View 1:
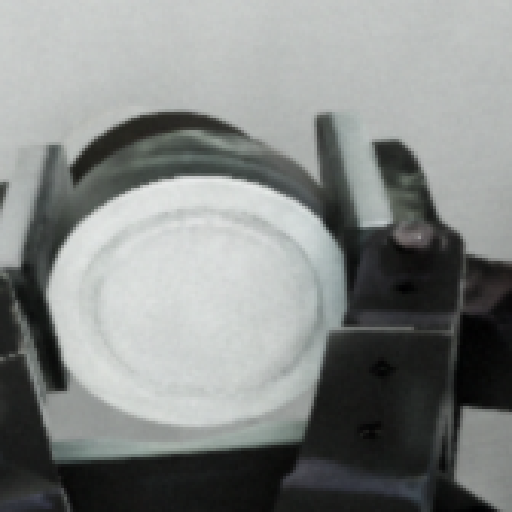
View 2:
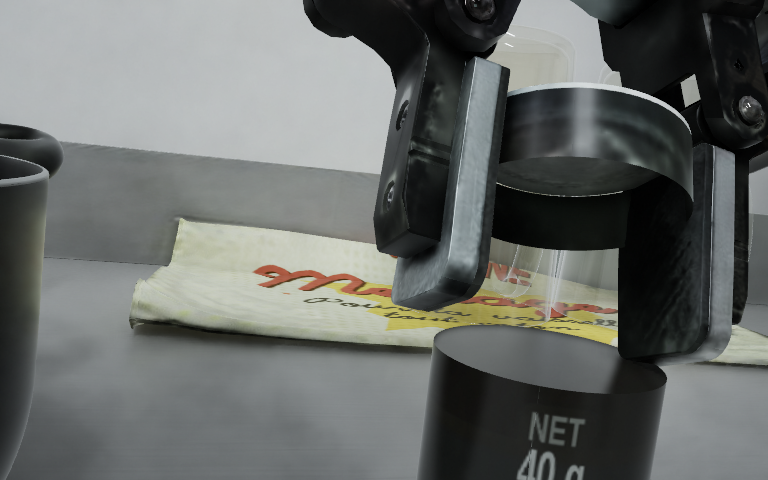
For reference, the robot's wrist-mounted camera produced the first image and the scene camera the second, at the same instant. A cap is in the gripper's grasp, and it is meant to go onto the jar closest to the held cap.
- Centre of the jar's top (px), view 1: (174, 236)
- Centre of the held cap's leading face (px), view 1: (196, 258)
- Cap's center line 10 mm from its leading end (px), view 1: (199, 300)
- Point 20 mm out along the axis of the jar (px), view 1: (190, 252)
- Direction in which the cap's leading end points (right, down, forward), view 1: [0.01, -0.51, 0.86]
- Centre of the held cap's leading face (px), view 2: (566, 210)
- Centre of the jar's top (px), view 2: (546, 354)
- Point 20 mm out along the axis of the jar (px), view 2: (562, 242)
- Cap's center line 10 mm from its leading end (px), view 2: (568, 158)
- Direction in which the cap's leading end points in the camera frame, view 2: [-0.13, 0.93, -0.34]
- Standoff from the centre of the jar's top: 2.57 cm
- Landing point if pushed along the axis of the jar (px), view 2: (545, 353)
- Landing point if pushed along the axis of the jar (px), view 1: (175, 236)
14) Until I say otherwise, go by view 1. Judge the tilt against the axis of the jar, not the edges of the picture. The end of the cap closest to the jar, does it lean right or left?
It leans right.
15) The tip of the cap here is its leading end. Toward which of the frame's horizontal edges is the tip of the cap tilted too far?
Toward the top edge
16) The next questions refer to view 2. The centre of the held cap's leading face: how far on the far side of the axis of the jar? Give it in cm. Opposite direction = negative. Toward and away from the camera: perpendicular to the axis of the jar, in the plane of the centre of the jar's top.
0.01
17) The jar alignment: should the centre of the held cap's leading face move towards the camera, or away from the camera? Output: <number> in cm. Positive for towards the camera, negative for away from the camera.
0.01
